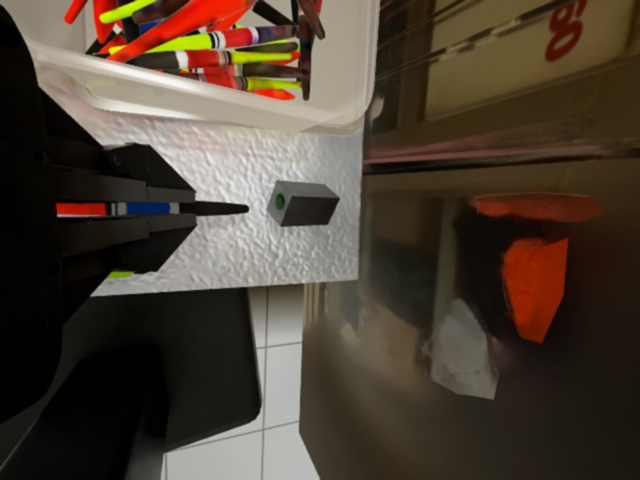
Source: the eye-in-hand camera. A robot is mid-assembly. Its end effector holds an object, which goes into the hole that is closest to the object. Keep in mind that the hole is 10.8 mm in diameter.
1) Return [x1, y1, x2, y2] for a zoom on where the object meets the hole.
[210, 140, 330, 260]
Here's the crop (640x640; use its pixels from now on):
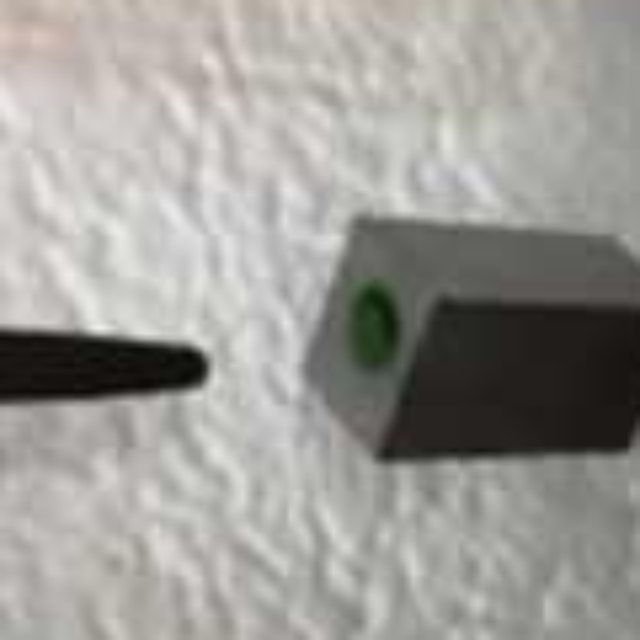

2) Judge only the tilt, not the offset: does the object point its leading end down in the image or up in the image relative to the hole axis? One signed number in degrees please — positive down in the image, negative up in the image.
+0.2

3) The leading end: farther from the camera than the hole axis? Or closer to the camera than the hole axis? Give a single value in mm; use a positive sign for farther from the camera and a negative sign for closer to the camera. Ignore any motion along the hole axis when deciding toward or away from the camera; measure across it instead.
0

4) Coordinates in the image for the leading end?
(203, 367)

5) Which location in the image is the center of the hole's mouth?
(373, 329)

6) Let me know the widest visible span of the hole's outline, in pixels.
84

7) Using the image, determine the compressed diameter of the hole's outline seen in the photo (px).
48

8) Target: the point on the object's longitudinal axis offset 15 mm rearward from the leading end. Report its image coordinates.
(81, 366)

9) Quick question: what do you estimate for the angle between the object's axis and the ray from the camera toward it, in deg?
63.0

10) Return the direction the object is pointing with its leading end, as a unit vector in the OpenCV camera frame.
[0.76, -0.06, 0.64]

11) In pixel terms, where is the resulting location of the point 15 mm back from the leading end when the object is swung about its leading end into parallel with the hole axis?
(84, 367)

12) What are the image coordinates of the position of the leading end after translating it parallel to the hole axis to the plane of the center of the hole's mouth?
(372, 368)
